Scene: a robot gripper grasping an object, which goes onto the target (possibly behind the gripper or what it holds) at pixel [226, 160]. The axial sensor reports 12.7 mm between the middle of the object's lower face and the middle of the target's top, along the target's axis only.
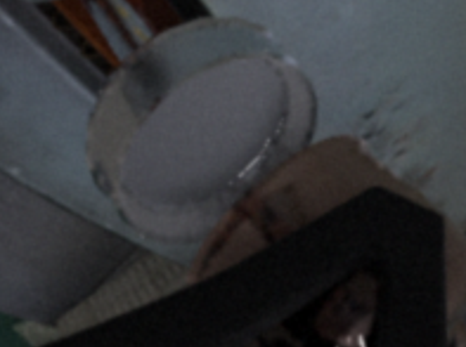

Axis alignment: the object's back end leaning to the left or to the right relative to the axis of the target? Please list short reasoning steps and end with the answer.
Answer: Leading end at (284, 229)
20 mm back along its center line: (345, 290)
If it were straight, that would be at (341, 290)
The difference has a component of 3.0 px to the right
At about 4.57 px/mm, that's 3.0 / 4.57 = 0.7 mm
Its back end leans asin(0.7 / 20) = 2° that way, so its leading end points to the left
Final answer: right

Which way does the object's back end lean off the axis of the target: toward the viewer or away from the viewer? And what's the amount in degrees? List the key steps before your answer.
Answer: Leading end at (284, 229)
20 mm back along its center line: (345, 290)
If it were straight, that would be at (341, 290)
The difference has a component of 3.2 px away from the viewer
At about 1.4 px/mm, that's 3.2 / 1.4 = 2.3 mm
Its back end leans asin(2.3 / 20) = 7° that way, so its leading end points toward the viewer
Final answer: away, 7°

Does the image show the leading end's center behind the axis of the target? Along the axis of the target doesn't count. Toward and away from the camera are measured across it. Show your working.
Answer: Leading end at (284, 229), target at (226, 160)
Gap along the axis ≈ 12.7 mm
Pushed straight on, it lands at (254, 195)
Its miss has a component of 44.4 px away from the viewer
Scale that way ≈ 2.52 px/mm
Offset = 44.4 / 2.52 = 17.6 mm
Final answer: yes
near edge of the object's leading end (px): (248, 188)
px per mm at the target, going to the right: 4.6
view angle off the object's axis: 69°
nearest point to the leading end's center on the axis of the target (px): (258, 198)
